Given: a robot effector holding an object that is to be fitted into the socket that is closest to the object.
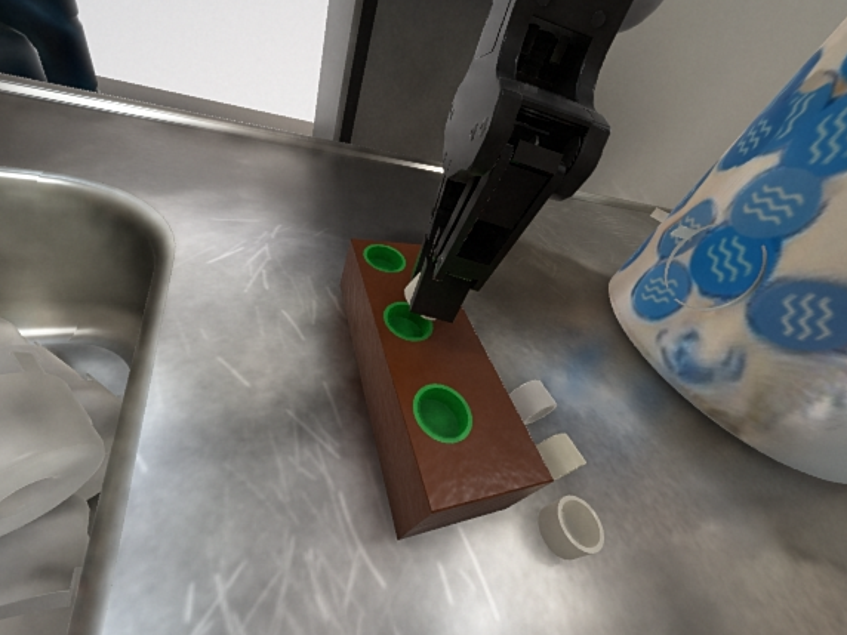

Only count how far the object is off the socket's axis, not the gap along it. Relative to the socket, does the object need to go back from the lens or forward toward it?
Forward toward the lens, 2.9 mm.

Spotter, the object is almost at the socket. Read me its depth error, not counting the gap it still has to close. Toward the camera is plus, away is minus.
-2.9 mm

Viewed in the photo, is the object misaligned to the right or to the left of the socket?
Right

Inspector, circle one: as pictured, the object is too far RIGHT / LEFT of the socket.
Right

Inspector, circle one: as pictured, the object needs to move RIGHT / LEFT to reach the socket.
Left

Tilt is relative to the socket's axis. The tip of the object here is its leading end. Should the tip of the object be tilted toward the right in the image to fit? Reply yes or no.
yes

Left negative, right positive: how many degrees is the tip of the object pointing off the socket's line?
-17°

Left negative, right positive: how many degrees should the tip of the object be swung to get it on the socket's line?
17°

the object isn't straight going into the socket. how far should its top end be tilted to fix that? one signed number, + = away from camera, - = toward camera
-14°

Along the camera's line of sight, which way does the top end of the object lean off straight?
Away from the camera
